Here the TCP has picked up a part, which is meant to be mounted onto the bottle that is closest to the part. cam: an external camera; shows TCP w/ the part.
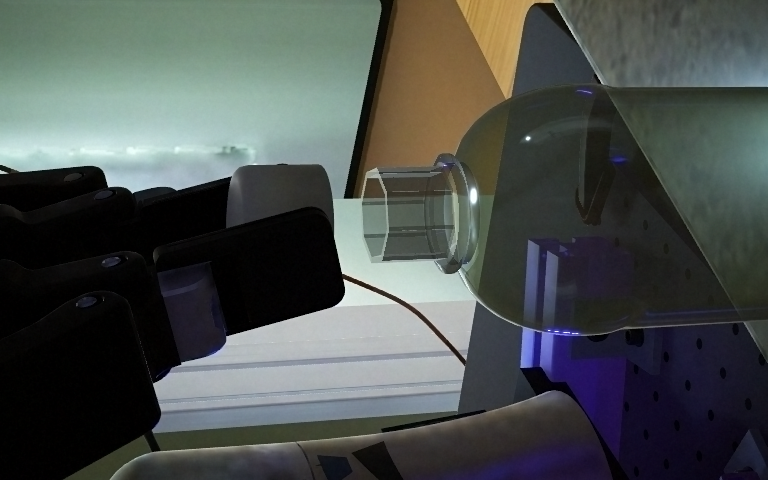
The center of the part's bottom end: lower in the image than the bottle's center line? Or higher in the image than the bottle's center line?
lower

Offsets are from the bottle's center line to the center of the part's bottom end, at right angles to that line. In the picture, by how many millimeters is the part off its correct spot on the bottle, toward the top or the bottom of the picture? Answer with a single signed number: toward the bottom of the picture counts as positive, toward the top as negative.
+2.0 mm

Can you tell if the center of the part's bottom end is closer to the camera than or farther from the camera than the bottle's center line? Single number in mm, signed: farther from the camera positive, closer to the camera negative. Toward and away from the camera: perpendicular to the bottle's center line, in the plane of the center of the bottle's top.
0.0

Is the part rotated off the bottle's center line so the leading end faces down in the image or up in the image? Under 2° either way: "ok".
ok

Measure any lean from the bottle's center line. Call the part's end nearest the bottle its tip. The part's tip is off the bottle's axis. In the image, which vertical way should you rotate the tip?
Up

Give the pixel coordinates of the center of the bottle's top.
(373, 215)

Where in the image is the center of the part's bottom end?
(319, 226)

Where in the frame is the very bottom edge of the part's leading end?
(319, 288)

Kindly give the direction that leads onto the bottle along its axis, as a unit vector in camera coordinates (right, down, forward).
[0.96, -0.03, 0.29]

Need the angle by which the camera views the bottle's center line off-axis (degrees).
73°

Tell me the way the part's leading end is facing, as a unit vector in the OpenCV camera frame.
[0.96, -0.01, 0.28]

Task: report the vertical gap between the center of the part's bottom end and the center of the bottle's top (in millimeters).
12.9 mm

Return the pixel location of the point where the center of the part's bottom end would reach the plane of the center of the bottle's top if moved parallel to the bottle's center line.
(374, 224)

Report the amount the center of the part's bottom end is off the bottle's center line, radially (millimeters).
2.0 mm
